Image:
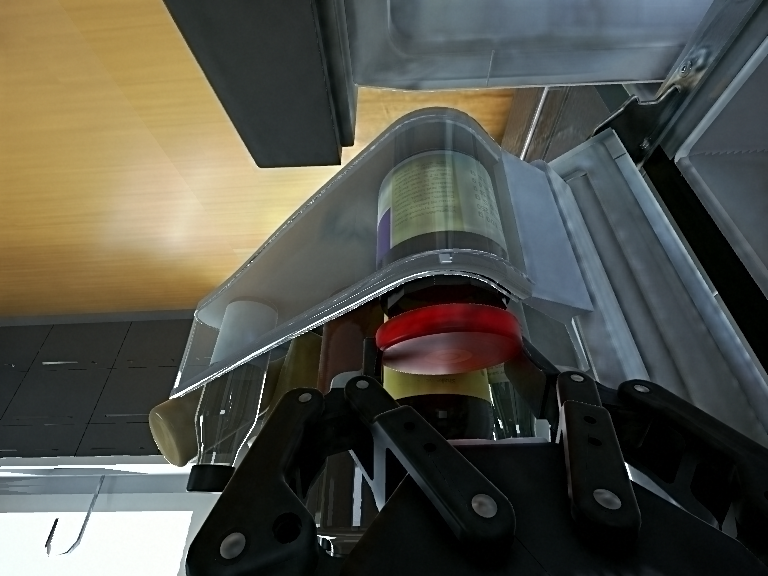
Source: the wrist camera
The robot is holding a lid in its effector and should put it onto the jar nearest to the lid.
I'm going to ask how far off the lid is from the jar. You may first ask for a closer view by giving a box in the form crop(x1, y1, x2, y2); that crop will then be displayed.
crop(340, 210, 590, 460)
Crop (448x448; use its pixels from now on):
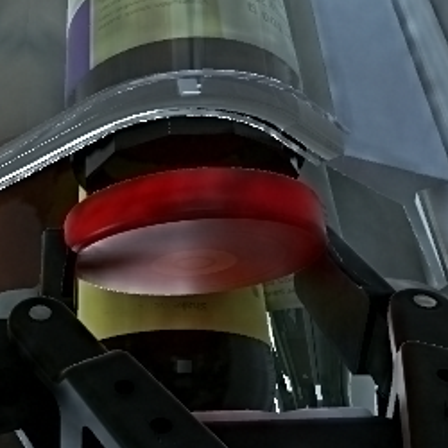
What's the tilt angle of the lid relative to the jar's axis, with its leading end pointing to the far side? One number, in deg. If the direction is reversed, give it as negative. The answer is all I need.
-3.3
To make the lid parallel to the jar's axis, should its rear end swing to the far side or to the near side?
near side
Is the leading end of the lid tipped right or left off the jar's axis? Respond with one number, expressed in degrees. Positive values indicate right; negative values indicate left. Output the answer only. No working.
-0.8
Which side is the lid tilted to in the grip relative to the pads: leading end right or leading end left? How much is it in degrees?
right, 1.1°
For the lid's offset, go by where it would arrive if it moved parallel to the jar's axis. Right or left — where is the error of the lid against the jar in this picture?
Left
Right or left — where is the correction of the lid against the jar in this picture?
Right
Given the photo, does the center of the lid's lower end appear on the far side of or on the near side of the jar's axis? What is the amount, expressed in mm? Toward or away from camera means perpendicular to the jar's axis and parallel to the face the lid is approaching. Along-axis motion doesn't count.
near side, 5 mm
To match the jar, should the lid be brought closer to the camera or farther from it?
Farther
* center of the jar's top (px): (188, 190)
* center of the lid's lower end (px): (188, 221)
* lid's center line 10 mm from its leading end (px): (193, 259)
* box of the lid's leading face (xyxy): [64, 166, 319, 260]
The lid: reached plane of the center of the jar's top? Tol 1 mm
no
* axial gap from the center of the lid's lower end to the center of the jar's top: 11 mm
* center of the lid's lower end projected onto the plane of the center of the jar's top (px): (184, 182)
